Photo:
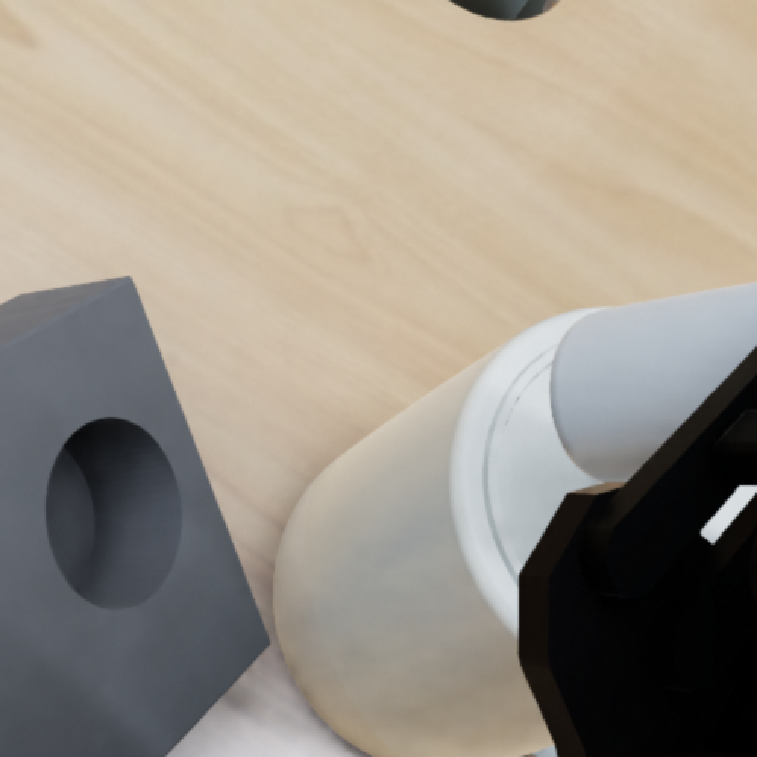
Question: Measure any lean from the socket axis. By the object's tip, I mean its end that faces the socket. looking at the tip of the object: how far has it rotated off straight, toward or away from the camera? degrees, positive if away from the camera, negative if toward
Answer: +17°
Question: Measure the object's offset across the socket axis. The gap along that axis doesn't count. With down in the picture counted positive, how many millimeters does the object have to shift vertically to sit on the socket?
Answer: 8.8 mm
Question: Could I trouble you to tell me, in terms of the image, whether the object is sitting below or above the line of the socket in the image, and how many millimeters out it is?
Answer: Above, 8.8 mm
